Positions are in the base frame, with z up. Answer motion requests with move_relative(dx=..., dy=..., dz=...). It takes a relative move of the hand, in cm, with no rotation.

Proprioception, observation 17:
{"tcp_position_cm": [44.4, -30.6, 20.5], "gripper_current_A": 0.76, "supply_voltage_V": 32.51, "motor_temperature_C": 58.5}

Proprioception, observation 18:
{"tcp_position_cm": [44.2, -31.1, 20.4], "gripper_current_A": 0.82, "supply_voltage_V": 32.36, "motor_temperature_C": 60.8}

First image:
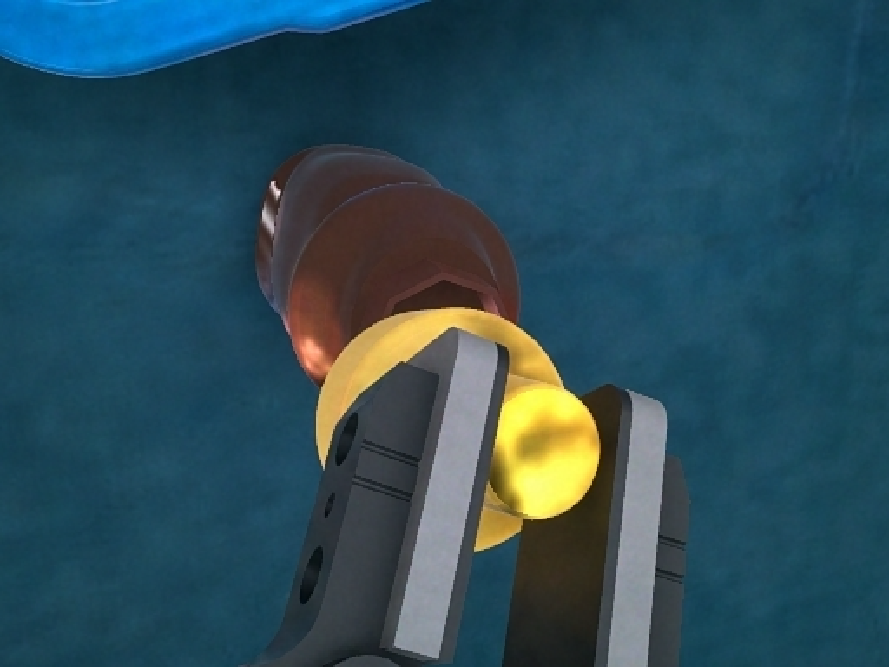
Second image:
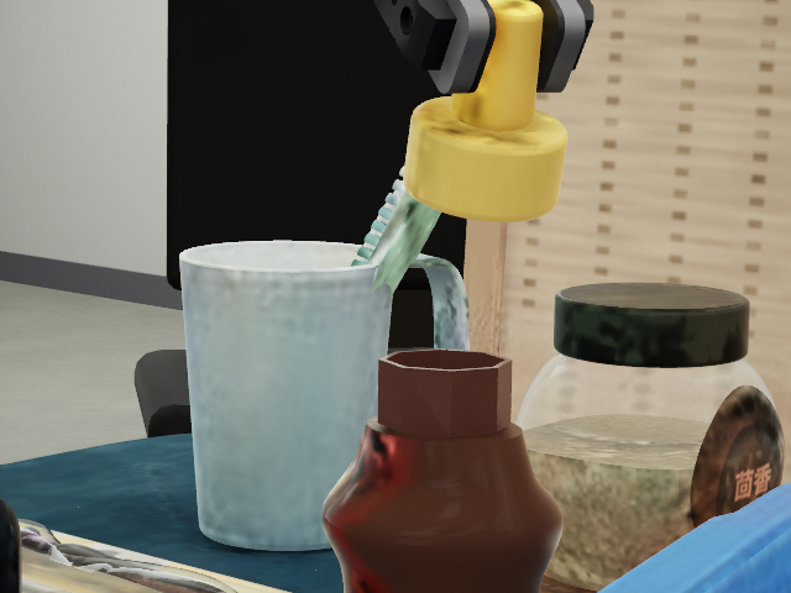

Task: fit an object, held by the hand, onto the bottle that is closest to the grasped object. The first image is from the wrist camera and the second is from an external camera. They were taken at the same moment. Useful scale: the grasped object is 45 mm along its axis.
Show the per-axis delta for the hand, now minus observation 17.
[-0.2, -0.5, -0.1]
